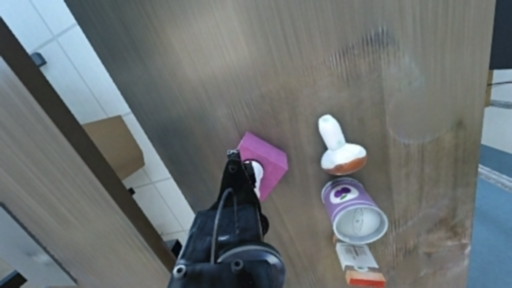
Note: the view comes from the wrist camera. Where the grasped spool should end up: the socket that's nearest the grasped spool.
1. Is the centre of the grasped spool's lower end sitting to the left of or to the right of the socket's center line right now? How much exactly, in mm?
Right, 0.9 mm

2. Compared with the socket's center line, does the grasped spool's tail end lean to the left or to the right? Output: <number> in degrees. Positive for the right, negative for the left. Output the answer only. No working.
-1
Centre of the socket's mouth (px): (251, 170)
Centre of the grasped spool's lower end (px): (251, 171)
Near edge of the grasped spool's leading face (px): (254, 161)
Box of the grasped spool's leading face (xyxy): [240, 160, 263, 181]
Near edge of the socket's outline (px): (254, 159)
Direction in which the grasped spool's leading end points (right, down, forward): [0.11, -0.32, 0.94]
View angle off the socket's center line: 32 degrees
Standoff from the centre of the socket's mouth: 2.8 mm
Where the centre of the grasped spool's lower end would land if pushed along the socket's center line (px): (251, 170)
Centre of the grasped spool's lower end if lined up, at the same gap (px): (250, 171)
